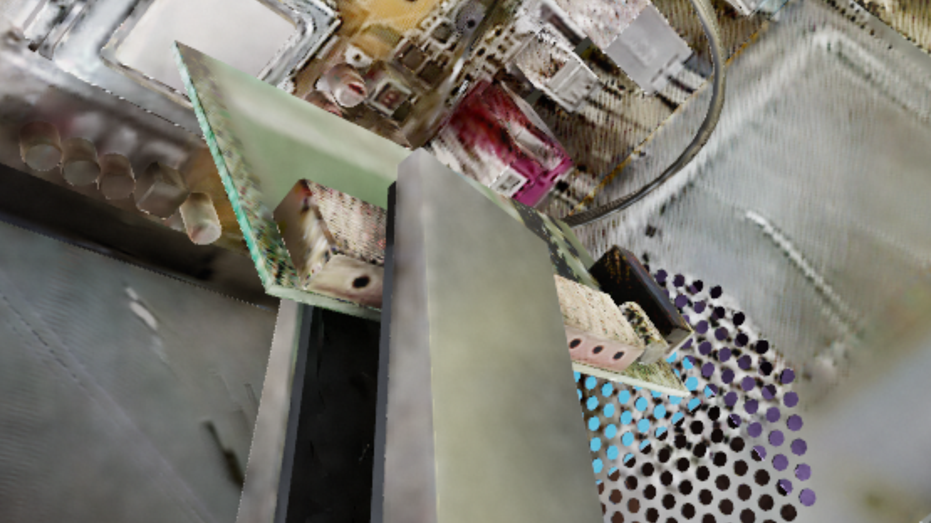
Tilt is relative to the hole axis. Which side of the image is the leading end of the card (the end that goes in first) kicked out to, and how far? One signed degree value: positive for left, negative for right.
-3°
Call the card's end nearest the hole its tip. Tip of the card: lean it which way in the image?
Left
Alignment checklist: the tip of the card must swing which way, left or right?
left
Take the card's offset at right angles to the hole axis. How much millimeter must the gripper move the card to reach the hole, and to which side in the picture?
5.0 mm to the left
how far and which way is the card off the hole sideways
5.0 mm right
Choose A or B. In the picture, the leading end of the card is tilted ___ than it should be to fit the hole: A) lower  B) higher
B
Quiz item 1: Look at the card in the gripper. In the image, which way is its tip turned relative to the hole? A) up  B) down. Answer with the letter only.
A
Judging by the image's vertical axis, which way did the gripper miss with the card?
Down
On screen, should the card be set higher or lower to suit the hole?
higher
